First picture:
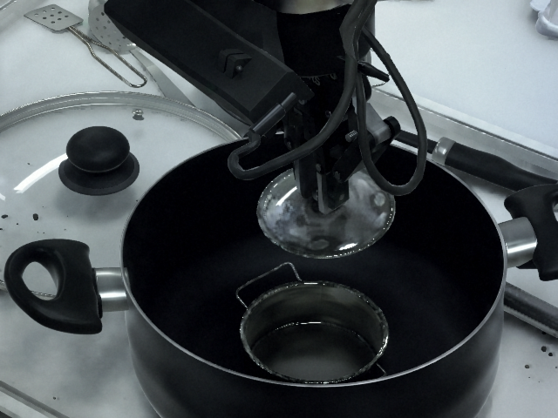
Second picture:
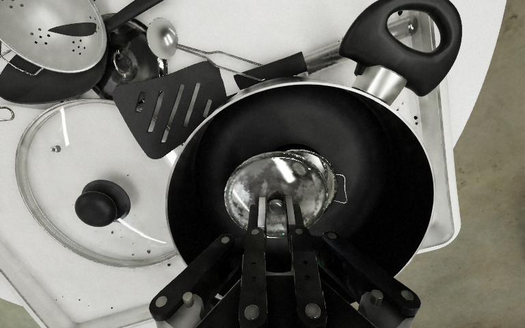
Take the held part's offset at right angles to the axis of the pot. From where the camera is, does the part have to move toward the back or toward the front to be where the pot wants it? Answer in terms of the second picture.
back
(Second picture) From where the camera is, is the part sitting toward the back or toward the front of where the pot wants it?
front
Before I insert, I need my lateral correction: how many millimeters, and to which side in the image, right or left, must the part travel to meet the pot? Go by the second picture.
16.4 mm, right
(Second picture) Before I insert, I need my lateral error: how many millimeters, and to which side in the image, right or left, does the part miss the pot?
16.4 mm, left
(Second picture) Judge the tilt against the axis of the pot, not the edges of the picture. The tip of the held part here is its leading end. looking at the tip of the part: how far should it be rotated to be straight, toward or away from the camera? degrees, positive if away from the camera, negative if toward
+6.2°
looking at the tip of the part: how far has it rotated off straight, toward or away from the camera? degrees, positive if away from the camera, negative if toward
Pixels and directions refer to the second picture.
-6.2°
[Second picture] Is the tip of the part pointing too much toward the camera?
Yes
